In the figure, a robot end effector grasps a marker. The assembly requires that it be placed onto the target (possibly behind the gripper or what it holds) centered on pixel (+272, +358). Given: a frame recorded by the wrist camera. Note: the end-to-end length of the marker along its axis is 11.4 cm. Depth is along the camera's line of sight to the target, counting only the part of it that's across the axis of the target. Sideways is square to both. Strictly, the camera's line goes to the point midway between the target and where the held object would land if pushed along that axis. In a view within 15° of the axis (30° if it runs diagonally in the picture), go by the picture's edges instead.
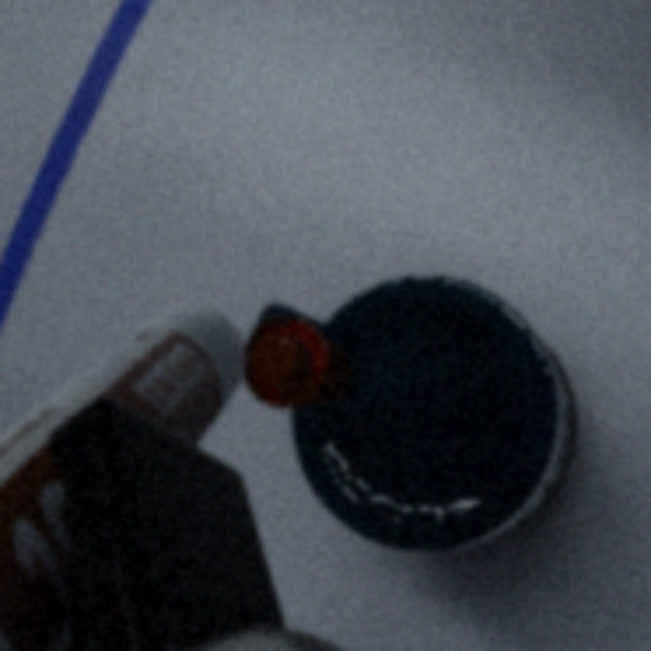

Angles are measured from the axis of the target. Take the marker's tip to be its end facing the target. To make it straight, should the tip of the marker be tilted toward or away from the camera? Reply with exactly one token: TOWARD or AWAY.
TOWARD
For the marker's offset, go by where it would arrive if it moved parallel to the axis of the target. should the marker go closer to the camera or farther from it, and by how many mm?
closer to the camera, 1.2 mm
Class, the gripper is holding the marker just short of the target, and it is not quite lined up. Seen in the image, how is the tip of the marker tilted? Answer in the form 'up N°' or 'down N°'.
up 18.2°
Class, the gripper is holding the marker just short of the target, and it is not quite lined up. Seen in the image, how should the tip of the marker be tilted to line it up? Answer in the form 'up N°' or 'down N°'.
down 18.2°
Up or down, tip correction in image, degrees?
Down 18.2°
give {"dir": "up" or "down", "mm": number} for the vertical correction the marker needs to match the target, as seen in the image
{"dir": "up", "mm": 3.4}
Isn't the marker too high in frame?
No
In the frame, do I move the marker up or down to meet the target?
up
